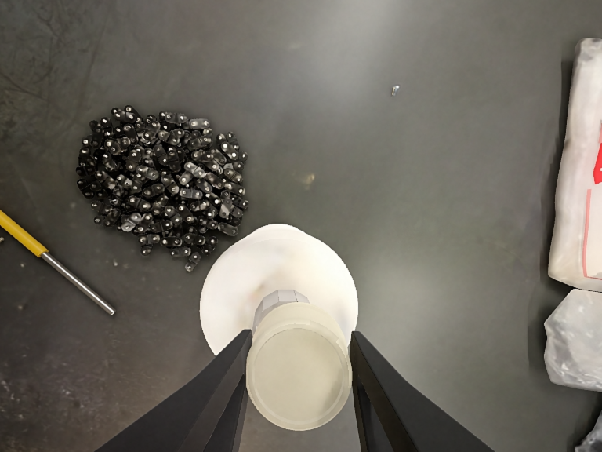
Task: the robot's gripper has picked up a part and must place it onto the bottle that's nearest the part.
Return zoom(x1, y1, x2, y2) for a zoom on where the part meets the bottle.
zoom(240, 280, 390, 430)
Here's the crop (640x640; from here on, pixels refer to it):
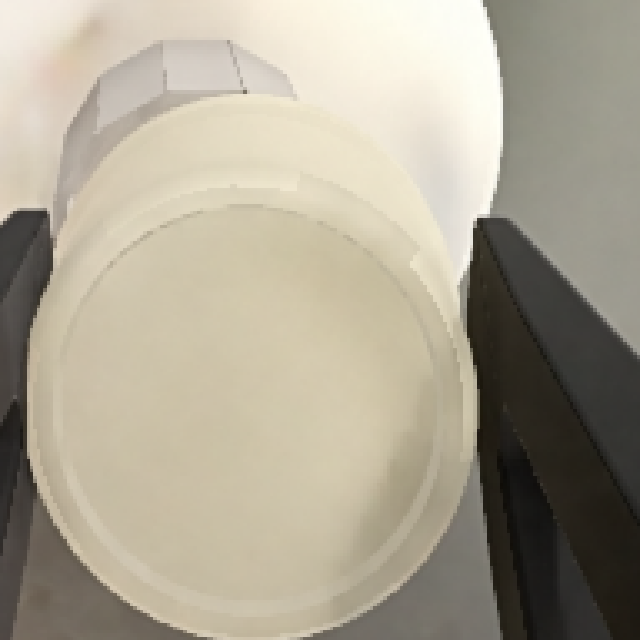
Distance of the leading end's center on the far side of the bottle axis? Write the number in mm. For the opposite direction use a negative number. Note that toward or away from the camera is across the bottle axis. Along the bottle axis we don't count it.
3.2
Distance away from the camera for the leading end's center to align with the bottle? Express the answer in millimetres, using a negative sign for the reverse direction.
-3.2
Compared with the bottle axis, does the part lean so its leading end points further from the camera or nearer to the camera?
Further
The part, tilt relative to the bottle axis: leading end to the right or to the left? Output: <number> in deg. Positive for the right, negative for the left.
6
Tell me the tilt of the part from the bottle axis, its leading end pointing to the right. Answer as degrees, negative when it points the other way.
6
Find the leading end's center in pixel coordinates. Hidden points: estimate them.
(253, 293)
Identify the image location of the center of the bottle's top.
(201, 236)
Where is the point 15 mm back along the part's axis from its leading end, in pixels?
(250, 354)
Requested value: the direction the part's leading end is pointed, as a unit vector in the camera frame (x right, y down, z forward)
[0.01, 0.09, 1.00]
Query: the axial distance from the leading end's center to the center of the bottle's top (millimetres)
8.3 mm
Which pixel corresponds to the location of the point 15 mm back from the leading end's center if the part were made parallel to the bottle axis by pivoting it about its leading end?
(271, 375)
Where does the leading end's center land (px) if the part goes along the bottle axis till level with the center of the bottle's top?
(245, 256)
